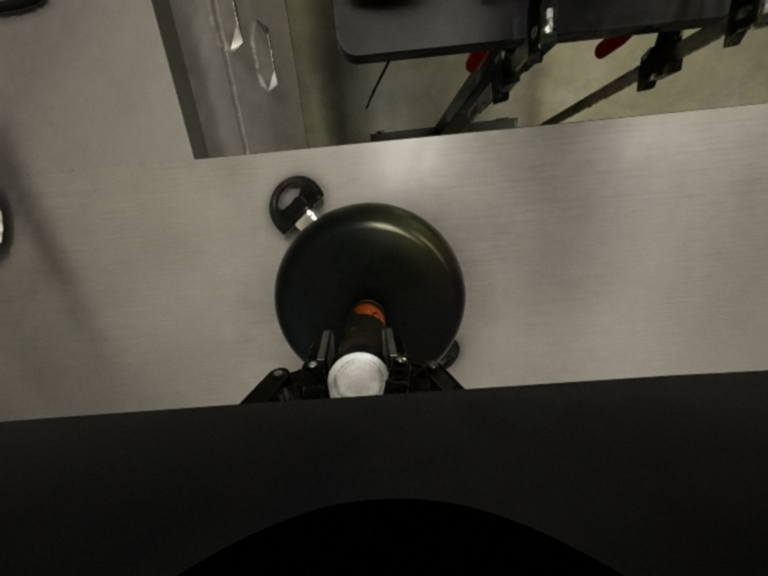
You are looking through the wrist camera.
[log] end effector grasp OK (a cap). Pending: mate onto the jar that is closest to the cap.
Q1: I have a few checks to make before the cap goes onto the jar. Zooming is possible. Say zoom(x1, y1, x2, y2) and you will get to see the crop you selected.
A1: zoom(280, 290, 410, 420)
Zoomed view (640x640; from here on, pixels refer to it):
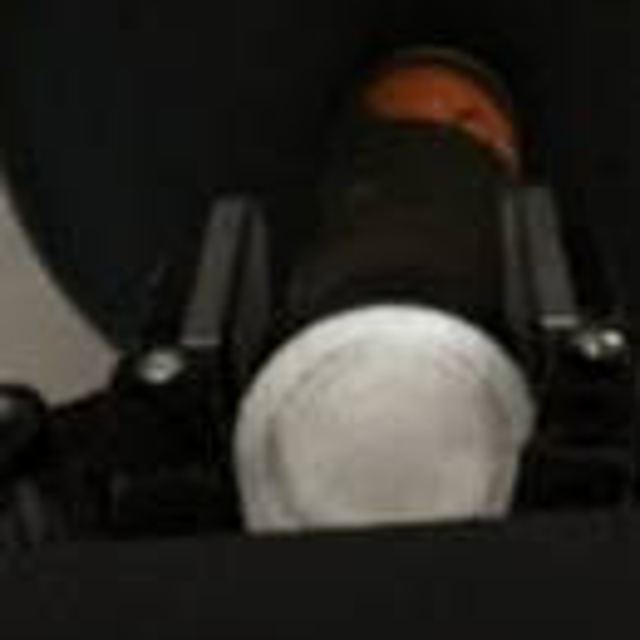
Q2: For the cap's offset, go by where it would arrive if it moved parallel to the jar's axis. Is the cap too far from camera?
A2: No
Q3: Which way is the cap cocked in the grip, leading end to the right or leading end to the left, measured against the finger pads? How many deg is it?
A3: Left, 1 deg
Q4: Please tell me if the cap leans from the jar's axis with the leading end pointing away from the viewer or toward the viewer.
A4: Away
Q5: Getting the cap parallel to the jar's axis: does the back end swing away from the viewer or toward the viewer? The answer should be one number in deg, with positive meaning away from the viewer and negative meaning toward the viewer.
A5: 6
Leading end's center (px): (388, 399)
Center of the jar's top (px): (402, 340)
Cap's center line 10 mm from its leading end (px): (388, 438)
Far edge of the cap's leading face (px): (374, 526)
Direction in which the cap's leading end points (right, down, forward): [-0.09, -0.21, 0.97]
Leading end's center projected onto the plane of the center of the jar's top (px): (402, 285)
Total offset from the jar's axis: 10 mm
